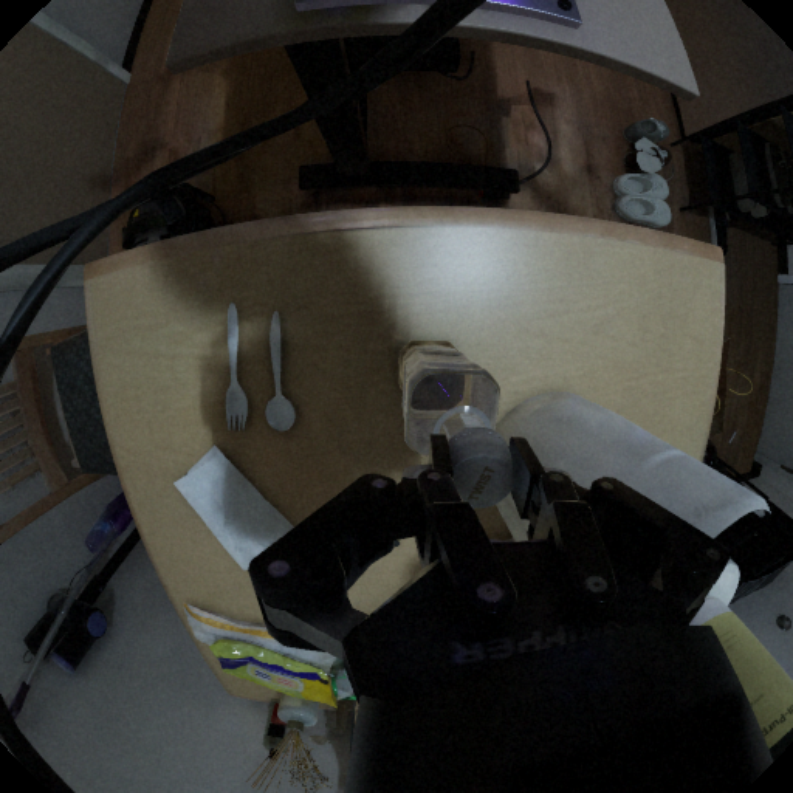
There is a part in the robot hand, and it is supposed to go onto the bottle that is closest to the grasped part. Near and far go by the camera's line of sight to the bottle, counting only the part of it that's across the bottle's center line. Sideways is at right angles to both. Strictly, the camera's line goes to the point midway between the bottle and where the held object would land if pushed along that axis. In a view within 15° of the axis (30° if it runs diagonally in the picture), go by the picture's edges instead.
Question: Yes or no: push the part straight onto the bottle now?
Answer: No. Tilt the part's rear end 8.7° right and 6.4° towards the camera, pivoting on its leading end. Shift the part 1 mm left and 1 mm towards the camera. Then slide it straight on.

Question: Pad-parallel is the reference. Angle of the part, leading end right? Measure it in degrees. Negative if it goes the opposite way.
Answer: 0.3
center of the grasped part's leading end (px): (475, 456)
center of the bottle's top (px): (470, 449)
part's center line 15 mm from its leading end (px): (479, 475)
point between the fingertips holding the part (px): (475, 454)
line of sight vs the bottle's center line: 26.5°
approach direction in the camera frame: [-0.01, -0.26, 0.97]
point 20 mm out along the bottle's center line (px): (479, 467)
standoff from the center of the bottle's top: 6 mm
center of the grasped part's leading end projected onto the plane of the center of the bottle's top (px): (473, 450)
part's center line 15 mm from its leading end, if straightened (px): (483, 470)
